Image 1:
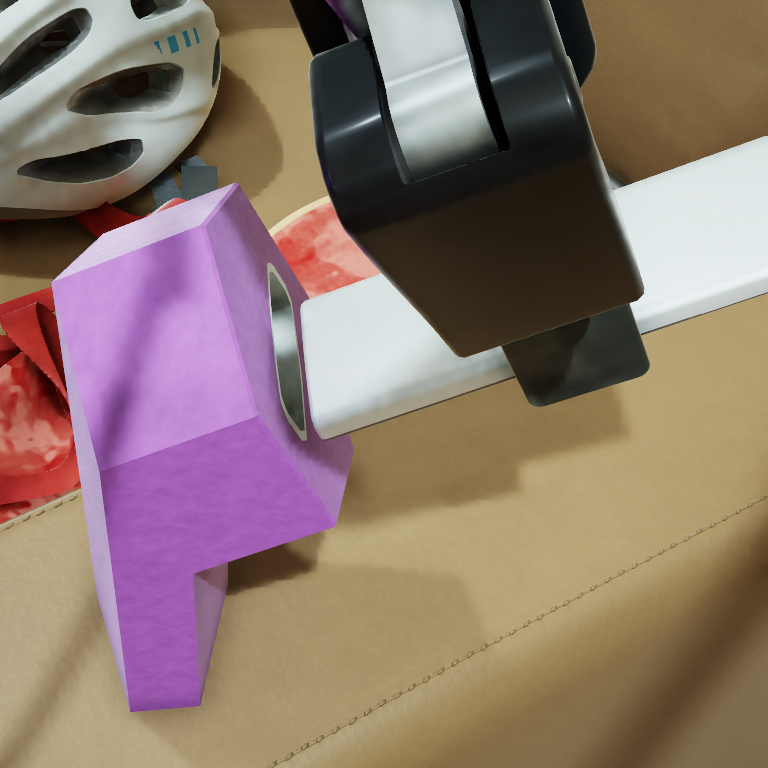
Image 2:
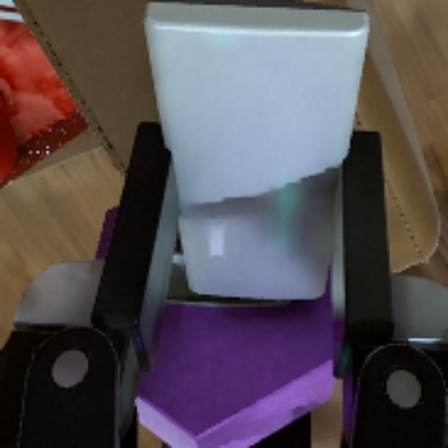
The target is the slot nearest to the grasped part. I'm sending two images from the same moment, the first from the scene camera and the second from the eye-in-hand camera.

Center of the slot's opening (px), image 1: (286, 348)
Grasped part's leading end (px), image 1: (310, 370)
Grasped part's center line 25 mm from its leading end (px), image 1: (436, 326)
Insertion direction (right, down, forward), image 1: [-0.93, 0.32, 0.19]
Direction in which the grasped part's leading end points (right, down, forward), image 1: [-0.93, 0.32, 0.20]
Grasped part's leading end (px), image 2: (257, 284)
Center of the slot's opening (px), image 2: (213, 277)
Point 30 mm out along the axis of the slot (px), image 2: (205, 218)
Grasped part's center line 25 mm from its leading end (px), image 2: (256, 234)
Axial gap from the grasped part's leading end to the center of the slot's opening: 5.5 mm
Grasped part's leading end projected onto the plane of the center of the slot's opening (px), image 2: (257, 293)
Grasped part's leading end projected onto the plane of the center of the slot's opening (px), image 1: (283, 380)

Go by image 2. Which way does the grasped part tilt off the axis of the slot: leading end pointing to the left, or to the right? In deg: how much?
1° left

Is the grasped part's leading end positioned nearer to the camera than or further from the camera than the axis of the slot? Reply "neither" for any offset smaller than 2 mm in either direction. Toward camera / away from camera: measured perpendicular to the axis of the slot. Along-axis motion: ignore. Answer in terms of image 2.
Nearer

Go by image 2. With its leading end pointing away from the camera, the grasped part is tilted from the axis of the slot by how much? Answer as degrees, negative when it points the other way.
0

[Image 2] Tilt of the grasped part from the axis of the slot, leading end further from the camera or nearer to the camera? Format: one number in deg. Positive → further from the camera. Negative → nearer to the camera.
0
